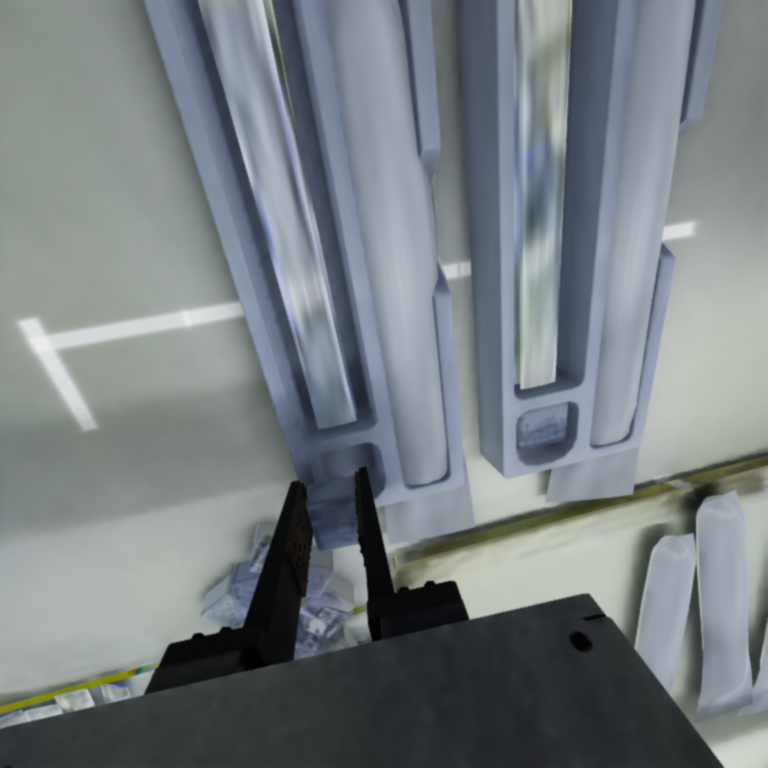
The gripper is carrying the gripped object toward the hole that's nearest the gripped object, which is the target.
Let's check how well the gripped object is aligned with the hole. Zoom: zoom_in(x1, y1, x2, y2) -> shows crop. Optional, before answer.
zoom_in(260, 420, 420, 580)
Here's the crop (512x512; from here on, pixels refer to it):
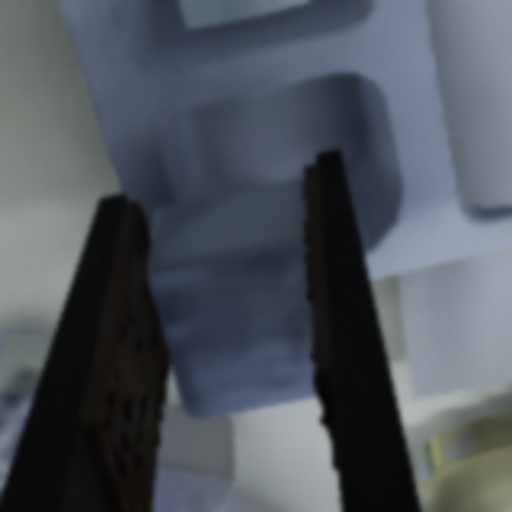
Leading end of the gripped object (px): (251, 261)
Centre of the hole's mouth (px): (285, 178)
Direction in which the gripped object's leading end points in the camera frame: [-0.11, -0.38, 0.92]
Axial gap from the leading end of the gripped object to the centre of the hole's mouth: 2.7 mm
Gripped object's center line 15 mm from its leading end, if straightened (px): (255, 326)
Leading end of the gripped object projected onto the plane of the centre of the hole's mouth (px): (250, 250)

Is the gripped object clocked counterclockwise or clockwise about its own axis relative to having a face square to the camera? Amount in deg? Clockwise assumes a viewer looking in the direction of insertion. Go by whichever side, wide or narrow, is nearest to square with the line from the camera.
Counterclockwise, 12°

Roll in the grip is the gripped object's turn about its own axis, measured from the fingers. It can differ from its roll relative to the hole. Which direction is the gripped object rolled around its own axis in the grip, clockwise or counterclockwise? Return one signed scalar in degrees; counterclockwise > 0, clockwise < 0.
-1

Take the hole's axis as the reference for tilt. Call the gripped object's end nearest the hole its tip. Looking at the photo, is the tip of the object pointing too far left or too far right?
It's pointing too far right.

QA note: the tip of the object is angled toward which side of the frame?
Right

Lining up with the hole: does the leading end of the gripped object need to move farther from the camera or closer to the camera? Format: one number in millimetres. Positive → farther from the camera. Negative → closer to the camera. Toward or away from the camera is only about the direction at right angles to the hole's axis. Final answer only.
-14.2
